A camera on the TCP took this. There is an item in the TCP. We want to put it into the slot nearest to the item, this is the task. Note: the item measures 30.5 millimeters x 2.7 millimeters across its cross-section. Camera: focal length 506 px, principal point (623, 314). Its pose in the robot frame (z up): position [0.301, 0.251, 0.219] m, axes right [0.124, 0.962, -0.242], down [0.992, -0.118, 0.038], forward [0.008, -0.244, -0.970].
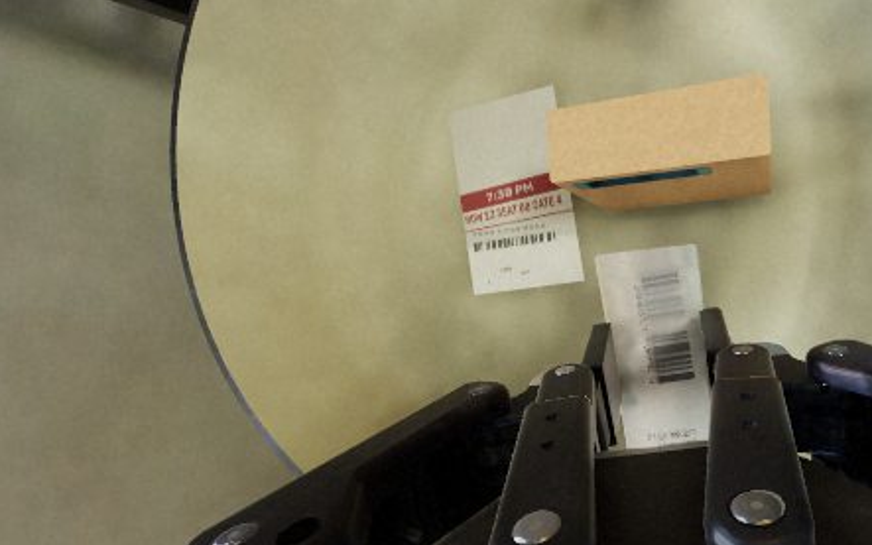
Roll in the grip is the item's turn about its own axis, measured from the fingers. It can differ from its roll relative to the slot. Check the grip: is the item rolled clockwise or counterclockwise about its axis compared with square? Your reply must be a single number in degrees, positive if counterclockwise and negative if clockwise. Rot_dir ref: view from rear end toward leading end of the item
+2
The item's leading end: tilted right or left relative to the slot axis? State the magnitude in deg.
Left, 4 deg
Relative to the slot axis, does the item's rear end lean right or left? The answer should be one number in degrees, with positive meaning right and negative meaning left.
+4
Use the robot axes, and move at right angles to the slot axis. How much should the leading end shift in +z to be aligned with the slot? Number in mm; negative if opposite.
-9.6
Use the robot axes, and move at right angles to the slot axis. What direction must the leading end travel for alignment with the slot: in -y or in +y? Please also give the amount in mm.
-y, 2.0 mm
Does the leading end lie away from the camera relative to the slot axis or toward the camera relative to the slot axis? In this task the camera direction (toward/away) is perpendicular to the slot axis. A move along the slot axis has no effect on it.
Toward
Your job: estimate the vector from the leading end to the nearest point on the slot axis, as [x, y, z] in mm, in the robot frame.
[-0.1, -2.0, -9.6]
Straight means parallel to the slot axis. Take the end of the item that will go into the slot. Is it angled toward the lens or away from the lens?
Toward the lens
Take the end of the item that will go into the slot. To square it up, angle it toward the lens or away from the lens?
Away from the lens
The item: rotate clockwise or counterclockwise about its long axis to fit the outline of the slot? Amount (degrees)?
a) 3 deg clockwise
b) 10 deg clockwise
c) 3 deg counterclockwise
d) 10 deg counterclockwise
d
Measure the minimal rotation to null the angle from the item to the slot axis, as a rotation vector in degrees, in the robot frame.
[0, -6, -3]
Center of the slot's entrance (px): (640, 178)
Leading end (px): (644, 248)
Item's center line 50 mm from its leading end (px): (664, 409)
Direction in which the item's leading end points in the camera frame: [-0.13, -0.98, -0.12]
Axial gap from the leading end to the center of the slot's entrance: 23.0 mm
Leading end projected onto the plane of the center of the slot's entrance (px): (640, 170)
